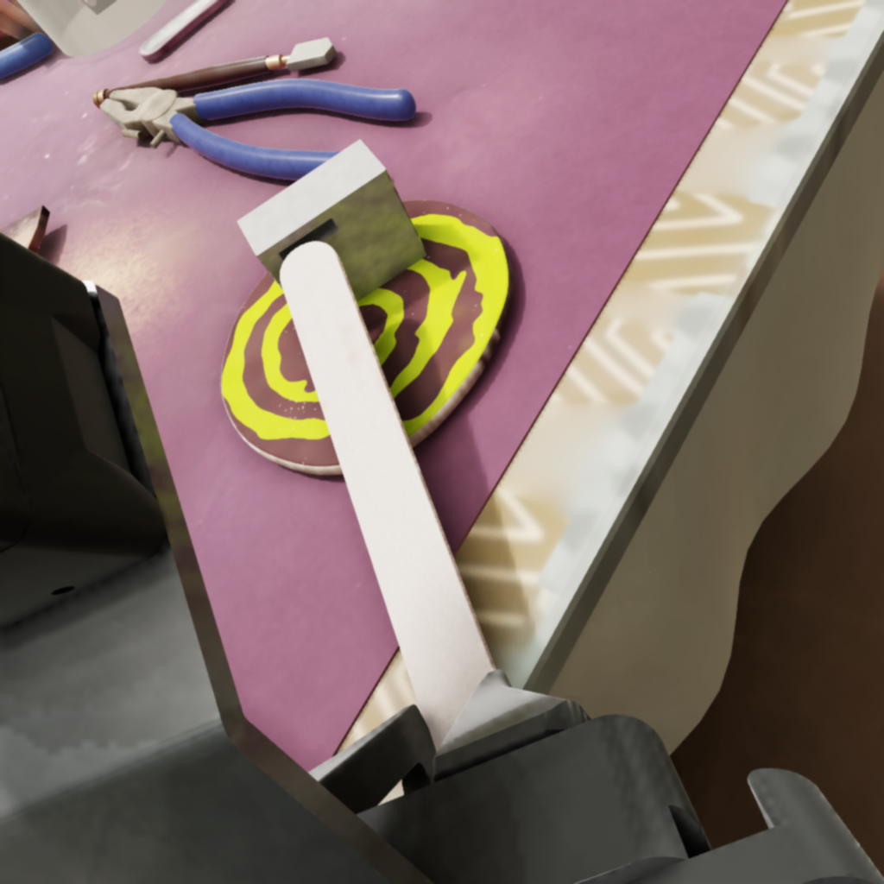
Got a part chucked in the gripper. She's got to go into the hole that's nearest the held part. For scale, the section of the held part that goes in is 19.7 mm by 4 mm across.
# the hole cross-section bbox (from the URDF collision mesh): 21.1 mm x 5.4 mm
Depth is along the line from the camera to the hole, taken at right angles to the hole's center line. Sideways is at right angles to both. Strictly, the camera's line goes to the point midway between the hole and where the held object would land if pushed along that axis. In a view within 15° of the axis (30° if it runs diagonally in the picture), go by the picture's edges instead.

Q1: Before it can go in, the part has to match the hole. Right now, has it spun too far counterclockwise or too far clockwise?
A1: counterclockwise
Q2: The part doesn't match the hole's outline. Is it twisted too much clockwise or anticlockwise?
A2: anticlockwise
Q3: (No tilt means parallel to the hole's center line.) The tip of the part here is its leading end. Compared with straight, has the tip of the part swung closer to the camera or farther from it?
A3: closer
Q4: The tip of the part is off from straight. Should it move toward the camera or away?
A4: away
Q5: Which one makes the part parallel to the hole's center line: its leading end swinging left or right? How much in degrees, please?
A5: Left, 10.3°
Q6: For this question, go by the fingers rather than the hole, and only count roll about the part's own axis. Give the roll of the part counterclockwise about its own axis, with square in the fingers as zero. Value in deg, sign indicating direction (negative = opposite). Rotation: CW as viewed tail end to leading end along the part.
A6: 0.9
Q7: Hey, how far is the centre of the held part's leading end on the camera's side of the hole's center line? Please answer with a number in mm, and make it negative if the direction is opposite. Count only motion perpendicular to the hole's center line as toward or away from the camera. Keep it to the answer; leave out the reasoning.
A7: 2.1
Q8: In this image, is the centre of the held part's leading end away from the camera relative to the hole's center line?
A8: No
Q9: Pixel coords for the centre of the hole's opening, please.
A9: [308, 241]
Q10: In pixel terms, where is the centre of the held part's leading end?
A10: [302, 248]
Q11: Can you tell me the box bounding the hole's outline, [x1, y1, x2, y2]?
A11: [277, 217, 339, 265]
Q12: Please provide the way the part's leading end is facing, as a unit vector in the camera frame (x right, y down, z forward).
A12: [-0.34, -0.84, 0.42]
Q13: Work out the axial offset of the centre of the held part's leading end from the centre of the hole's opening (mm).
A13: 4.2 mm
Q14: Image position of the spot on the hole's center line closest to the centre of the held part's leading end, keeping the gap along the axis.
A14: [313, 248]
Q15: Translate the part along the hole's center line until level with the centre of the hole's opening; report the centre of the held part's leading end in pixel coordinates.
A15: [298, 241]
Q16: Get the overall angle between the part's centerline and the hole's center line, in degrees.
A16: 14.8°
